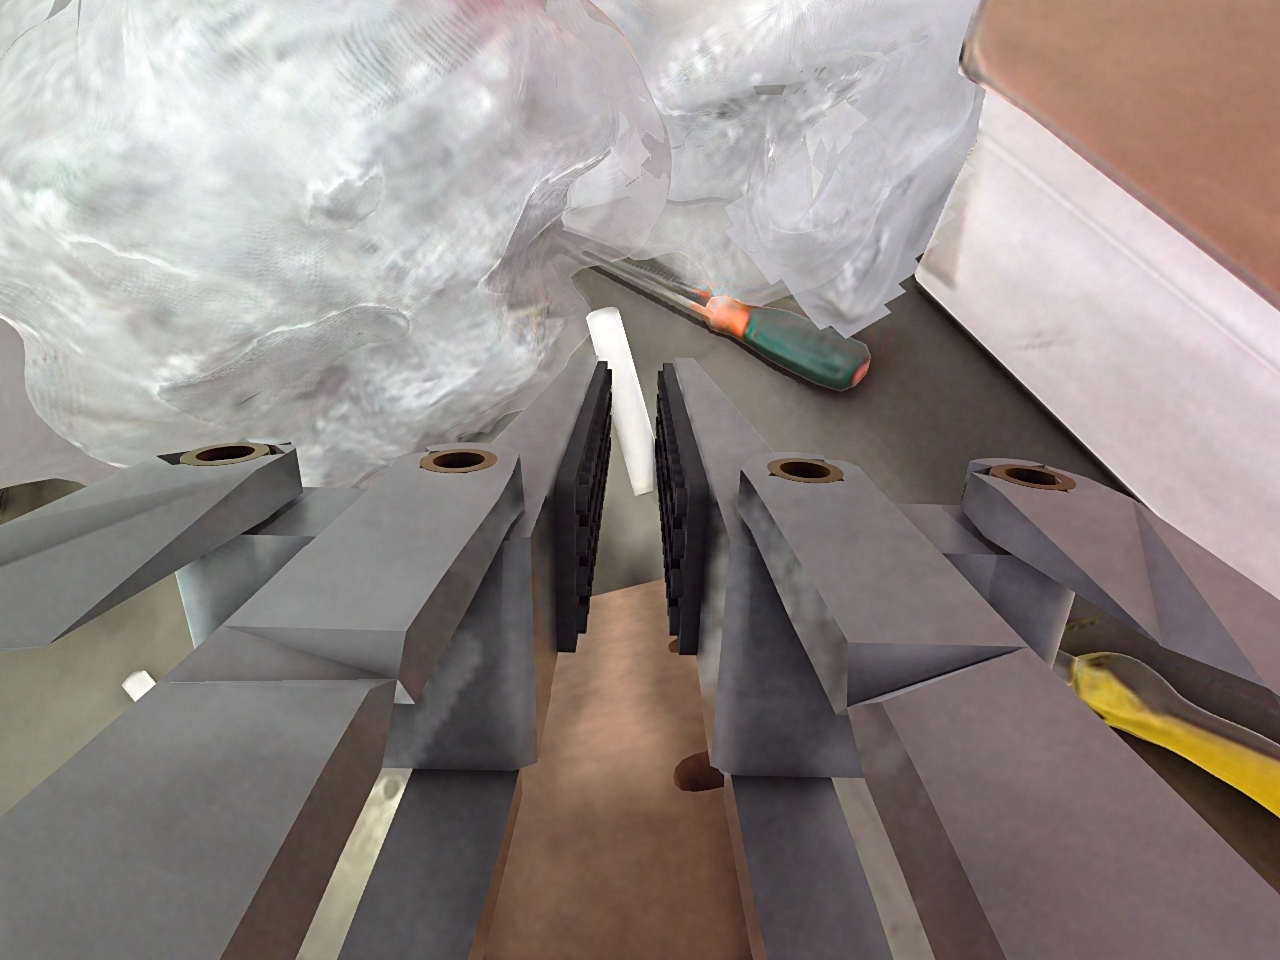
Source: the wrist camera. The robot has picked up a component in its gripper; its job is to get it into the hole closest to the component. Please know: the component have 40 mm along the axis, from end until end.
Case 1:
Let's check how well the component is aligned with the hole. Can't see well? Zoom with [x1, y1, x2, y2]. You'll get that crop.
[480, 300, 960, 780]
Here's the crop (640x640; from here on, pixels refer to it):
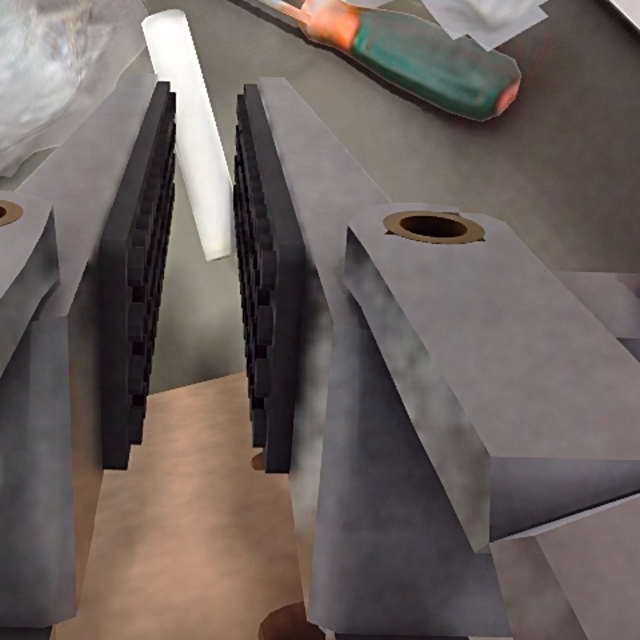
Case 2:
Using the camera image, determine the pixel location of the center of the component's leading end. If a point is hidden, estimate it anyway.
(228, 256)
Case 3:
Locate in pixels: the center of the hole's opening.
(281, 456)
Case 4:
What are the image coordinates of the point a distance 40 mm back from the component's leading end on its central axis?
(163, 19)
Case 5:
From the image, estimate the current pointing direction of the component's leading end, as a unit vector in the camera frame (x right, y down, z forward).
[0.26, 0.96, -0.05]
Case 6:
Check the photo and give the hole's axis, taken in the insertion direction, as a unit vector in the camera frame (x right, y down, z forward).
[0.25, 0.96, 0.08]
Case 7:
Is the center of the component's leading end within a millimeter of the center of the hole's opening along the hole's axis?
No
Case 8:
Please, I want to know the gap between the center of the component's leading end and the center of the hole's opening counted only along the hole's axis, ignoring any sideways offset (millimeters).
35 mm
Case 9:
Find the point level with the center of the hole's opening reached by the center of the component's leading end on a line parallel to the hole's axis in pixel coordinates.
(282, 464)
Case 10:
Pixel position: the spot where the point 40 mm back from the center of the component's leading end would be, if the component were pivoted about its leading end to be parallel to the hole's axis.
(164, 10)
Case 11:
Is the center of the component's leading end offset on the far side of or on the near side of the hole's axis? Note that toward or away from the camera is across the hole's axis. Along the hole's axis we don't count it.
Near side
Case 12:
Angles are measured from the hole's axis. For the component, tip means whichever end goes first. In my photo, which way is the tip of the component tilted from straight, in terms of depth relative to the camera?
Toward the camera
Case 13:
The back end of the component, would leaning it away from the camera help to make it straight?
No
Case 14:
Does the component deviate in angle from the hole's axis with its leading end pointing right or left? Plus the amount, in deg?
Right, 1 degree
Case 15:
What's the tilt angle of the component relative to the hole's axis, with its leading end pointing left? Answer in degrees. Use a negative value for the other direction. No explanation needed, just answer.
-1
